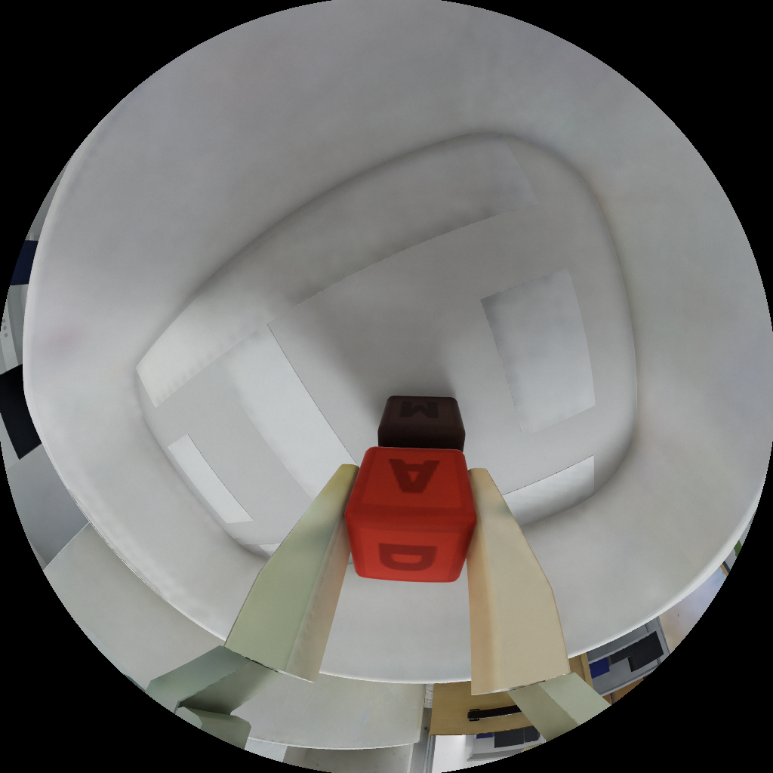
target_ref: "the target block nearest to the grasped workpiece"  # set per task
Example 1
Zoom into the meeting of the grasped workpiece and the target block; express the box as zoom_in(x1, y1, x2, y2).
zoom_in(310, 420, 500, 610)
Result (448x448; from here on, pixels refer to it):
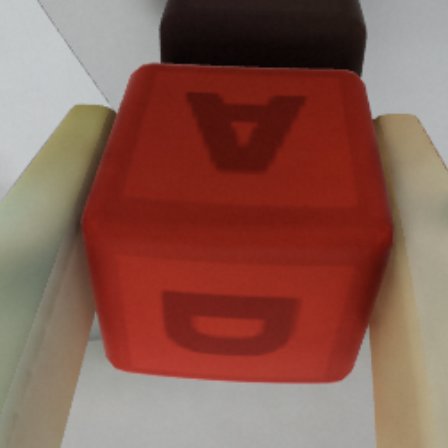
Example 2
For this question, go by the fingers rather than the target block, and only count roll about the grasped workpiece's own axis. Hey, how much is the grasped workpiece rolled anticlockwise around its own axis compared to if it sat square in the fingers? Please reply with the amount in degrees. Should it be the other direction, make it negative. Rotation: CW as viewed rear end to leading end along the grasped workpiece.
0
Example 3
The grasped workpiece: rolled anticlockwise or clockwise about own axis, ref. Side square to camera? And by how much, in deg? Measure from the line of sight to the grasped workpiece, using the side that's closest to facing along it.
1° anticlockwise
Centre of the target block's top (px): [259, 110]
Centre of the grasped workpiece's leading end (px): [244, 147]
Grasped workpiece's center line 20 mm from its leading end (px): [238, 240]
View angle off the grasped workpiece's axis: 40°
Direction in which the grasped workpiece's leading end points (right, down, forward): [0.12, -0.34, 0.93]
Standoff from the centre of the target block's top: 9.0 mm
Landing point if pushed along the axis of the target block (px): [246, 112]
